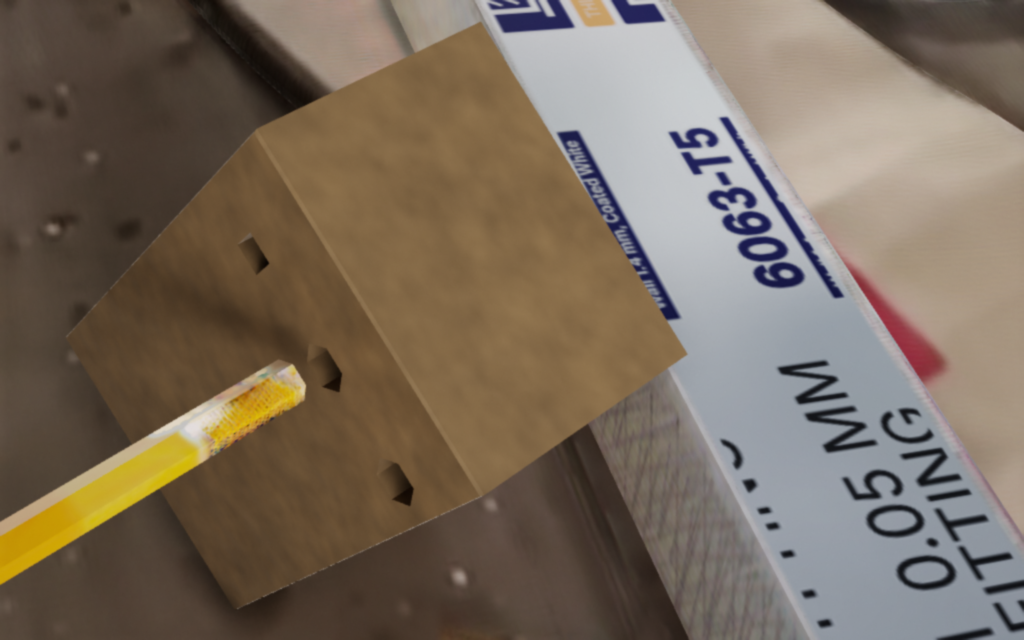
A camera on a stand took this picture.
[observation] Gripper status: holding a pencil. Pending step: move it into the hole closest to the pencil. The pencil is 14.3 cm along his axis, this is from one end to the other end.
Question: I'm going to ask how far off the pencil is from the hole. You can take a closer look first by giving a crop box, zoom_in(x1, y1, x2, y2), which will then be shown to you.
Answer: zoom_in(160, 210, 460, 510)
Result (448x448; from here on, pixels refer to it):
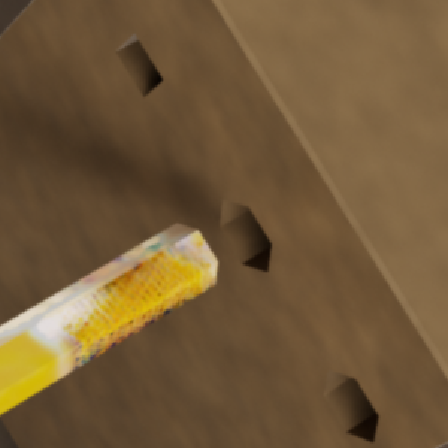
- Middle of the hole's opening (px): (245, 235)
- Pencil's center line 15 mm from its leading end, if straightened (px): (90, 316)
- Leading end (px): (196, 253)
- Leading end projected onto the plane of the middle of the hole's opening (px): (255, 218)
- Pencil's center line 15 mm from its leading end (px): (90, 316)

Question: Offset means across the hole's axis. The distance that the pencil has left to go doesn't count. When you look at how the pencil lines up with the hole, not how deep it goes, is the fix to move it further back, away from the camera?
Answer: Yes

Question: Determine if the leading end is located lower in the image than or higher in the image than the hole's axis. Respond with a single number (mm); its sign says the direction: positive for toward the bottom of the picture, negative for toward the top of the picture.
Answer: -1

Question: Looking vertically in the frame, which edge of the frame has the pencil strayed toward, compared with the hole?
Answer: The top edge
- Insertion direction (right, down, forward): [0.70, -0.44, 0.56]
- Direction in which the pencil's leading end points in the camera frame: [0.71, -0.44, 0.55]
